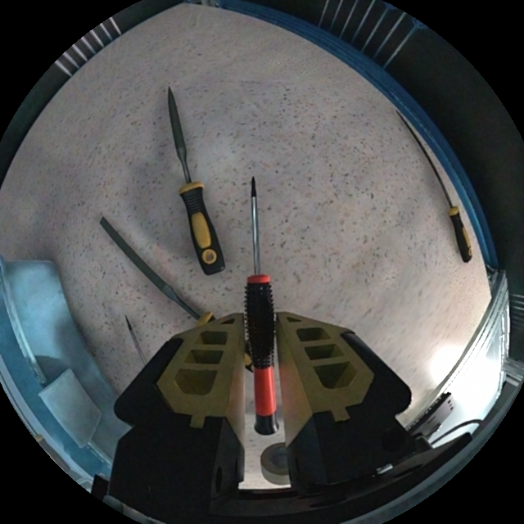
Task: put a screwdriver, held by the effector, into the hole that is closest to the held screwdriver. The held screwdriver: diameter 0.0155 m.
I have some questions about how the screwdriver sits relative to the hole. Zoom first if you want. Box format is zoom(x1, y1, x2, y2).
zoom(160, 340, 330, 510)
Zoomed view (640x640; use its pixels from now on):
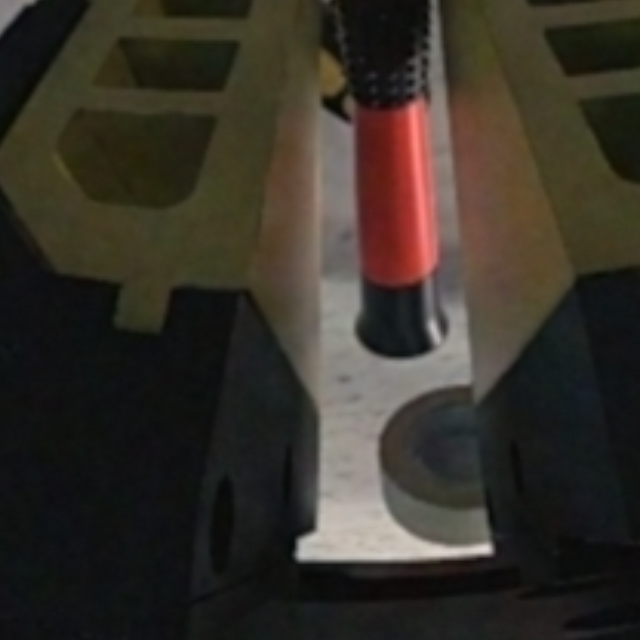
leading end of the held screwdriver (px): (401, 332)
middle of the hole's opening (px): (464, 444)
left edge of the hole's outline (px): (410, 445)
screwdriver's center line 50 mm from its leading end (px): (386, 85)
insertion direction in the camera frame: [0.04, 1.00, 0.05]
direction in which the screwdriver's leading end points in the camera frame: [0.05, 1.00, -0.02]
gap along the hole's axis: 32.5 mm
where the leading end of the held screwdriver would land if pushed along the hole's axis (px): (407, 426)
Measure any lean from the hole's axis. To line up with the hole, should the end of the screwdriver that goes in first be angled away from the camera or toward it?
away
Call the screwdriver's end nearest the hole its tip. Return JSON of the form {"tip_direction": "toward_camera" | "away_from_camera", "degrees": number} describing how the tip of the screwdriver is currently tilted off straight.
{"tip_direction": "toward_camera", "degrees": 4}
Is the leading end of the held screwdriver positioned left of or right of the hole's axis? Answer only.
left
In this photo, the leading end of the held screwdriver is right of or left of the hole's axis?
left
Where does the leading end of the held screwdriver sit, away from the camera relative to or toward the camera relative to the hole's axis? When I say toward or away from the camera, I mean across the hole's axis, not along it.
away
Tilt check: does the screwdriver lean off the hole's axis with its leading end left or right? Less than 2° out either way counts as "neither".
neither
